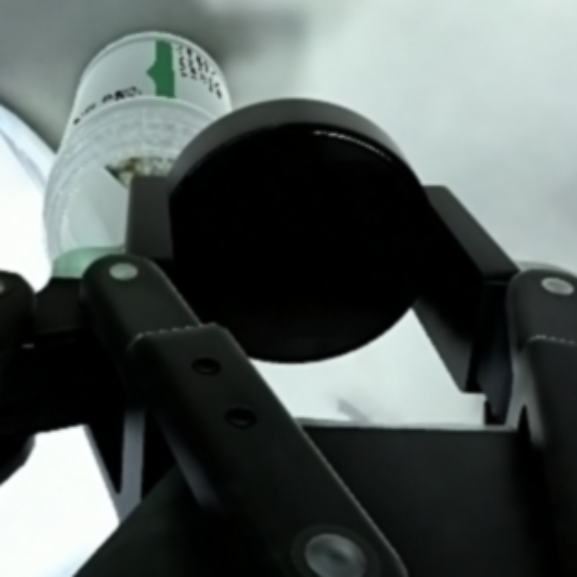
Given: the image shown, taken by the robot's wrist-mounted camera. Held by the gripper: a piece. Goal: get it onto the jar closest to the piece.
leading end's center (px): [286, 218]
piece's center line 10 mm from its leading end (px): [293, 244]
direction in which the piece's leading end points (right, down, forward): [0.06, -0.38, 0.92]
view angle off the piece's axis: 29°
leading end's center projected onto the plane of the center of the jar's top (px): [281, 205]

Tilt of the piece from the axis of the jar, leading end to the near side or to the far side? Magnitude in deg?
4° to the near side

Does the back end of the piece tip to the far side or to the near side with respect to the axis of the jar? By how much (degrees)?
4° to the far side

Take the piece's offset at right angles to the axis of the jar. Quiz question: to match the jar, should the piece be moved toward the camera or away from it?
Away from it

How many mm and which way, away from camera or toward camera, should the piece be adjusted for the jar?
3.8 mm away from the camera.

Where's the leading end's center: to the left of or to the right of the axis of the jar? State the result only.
right
